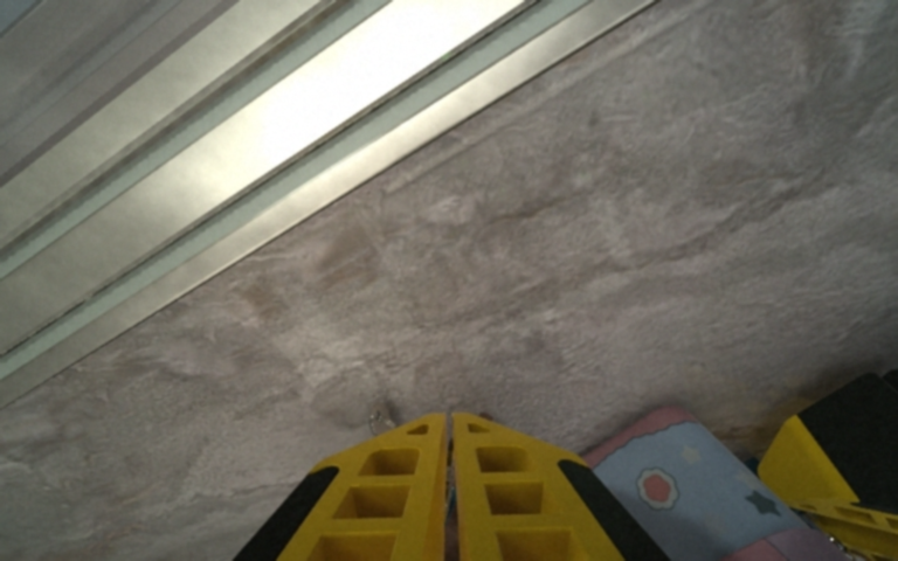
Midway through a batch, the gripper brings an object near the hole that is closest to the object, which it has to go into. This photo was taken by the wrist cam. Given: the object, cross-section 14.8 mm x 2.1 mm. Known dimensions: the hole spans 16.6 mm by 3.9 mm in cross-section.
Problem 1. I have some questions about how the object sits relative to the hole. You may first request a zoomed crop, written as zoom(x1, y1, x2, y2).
zoom(360, 401, 520, 561)
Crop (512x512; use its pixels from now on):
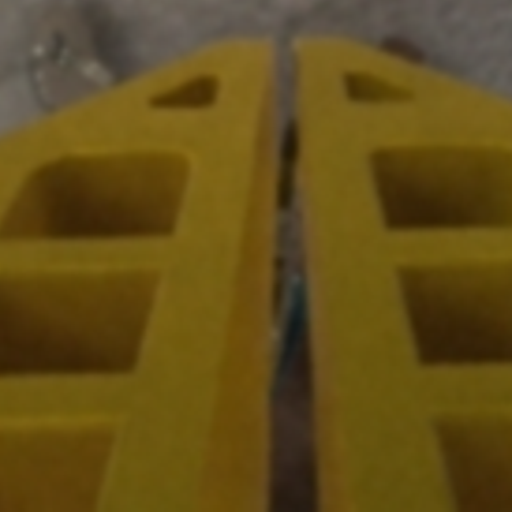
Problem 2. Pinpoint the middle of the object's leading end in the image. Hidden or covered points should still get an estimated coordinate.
(272, 349)
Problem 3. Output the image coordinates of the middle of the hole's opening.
(264, 361)
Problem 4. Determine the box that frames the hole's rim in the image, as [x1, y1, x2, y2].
[211, 283, 311, 453]
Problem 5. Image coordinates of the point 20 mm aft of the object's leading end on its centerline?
(286, 211)
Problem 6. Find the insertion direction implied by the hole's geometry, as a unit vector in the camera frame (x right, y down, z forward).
[-0.08, 0.94, 0.34]
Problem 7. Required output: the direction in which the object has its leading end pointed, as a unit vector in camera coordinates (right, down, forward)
[-0.07, 0.94, 0.33]
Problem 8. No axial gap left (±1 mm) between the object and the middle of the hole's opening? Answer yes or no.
no
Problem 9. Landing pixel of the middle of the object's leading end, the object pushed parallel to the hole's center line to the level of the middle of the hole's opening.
(270, 368)
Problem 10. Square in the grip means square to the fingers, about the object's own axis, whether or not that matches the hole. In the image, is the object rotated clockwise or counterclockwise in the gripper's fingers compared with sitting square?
clockwise
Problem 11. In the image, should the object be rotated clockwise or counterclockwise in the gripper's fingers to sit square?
counterclockwise
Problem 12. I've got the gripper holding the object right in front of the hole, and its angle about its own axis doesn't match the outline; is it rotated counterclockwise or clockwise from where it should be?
It's rotated 10° counterclockwise from where it should be.
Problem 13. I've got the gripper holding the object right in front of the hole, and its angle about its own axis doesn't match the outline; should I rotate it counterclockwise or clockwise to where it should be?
Rotate it 10° clockwise.
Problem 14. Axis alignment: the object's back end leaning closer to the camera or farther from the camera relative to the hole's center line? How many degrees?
1 degree farther
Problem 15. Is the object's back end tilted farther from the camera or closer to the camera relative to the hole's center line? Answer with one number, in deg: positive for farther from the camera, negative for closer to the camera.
+1
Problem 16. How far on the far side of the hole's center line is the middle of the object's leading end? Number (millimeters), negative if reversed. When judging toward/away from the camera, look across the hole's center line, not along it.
-0.5
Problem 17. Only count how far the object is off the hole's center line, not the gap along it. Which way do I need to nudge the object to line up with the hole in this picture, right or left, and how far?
Left, 0.7 mm
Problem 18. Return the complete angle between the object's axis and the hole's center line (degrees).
1
